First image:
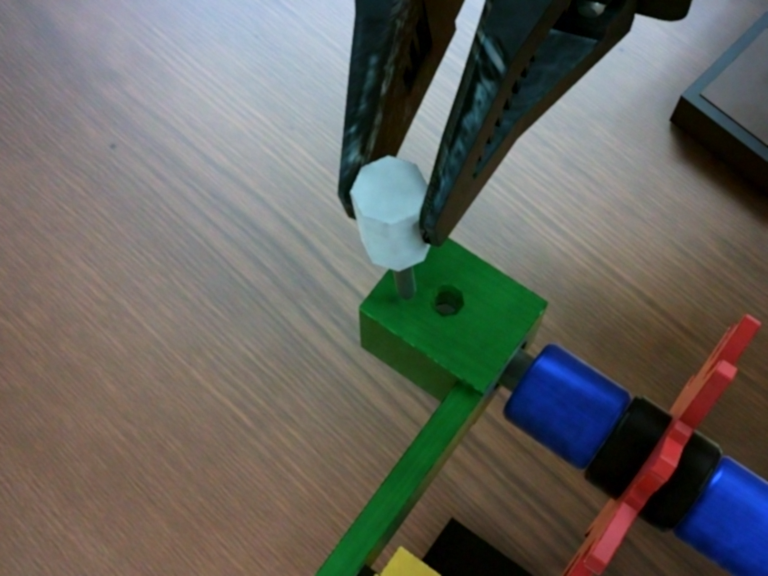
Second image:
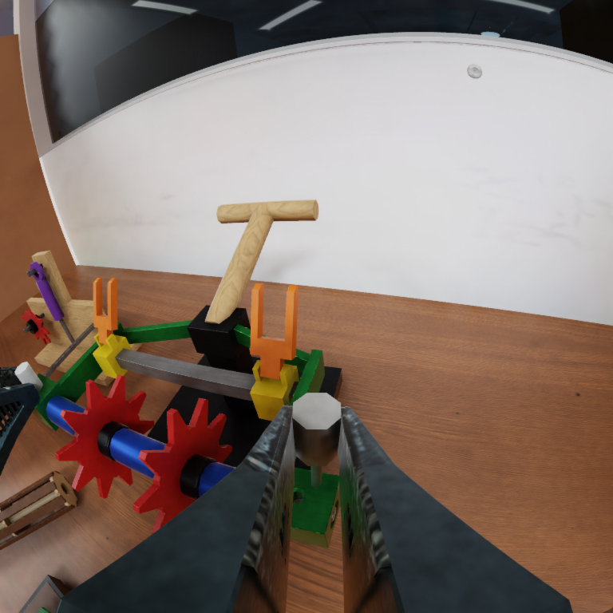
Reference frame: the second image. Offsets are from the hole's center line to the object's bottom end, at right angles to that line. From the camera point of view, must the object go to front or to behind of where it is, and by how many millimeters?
To front, 1.0 mm

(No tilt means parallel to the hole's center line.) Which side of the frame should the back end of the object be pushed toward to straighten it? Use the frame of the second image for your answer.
Left

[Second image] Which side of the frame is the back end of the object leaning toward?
Right

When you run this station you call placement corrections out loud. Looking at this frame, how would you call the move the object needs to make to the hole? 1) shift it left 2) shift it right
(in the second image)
1

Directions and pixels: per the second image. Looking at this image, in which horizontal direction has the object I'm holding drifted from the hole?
To the right.
